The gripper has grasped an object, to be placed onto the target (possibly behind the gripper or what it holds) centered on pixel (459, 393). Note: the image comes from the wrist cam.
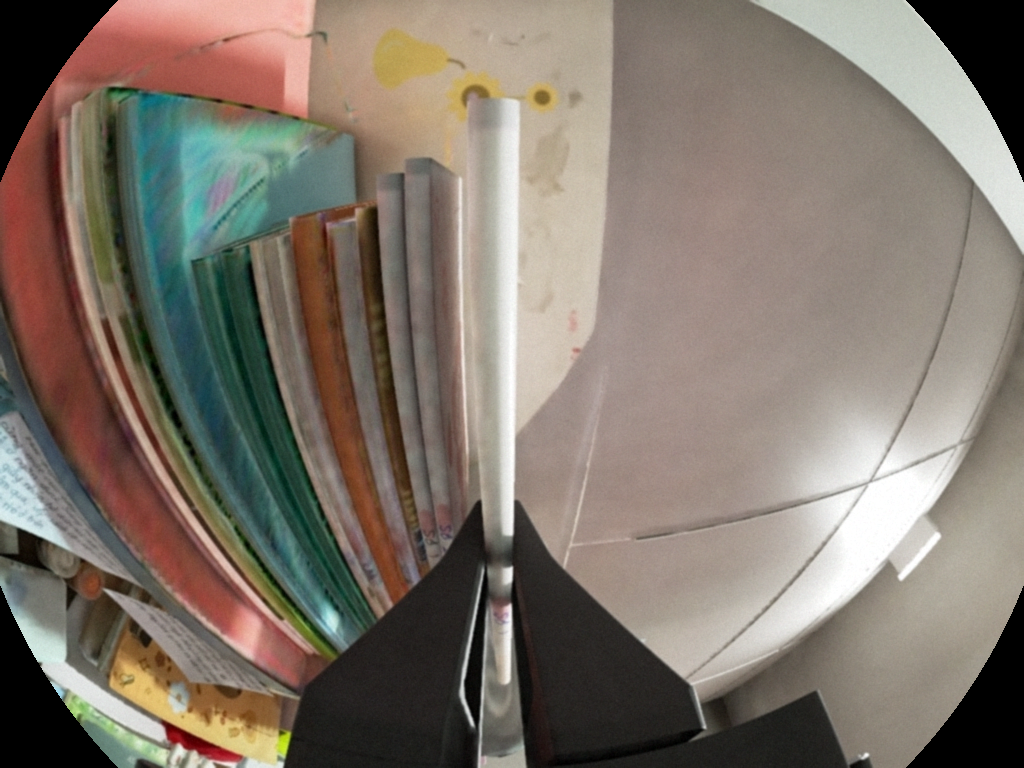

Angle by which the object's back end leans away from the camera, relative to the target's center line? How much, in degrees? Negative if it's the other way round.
-3
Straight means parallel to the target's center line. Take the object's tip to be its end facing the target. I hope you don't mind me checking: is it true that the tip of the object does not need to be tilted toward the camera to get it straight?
No
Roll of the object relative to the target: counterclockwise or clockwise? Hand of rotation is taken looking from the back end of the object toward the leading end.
counterclockwise
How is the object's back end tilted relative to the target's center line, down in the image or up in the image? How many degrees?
1 deg down
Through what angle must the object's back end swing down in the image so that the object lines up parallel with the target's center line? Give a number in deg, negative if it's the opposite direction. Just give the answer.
-1
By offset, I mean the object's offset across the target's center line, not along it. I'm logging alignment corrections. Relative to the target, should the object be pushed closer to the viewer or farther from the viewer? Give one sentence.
It should be pushed farther from the viewer.
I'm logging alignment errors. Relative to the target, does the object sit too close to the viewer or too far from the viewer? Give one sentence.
It sits too close to the viewer.
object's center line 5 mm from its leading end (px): (504,422)
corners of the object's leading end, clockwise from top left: (465,99), (493,155), (497,469), (497,683)
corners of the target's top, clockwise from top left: (433,155), (463,177), (468,455), (468,633)
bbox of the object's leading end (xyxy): [465, 99, 497, 683]
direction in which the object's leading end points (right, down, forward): [-1.00, 0.01, -0.03]
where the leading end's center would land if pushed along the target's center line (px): (455,423)
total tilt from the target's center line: 3 deg
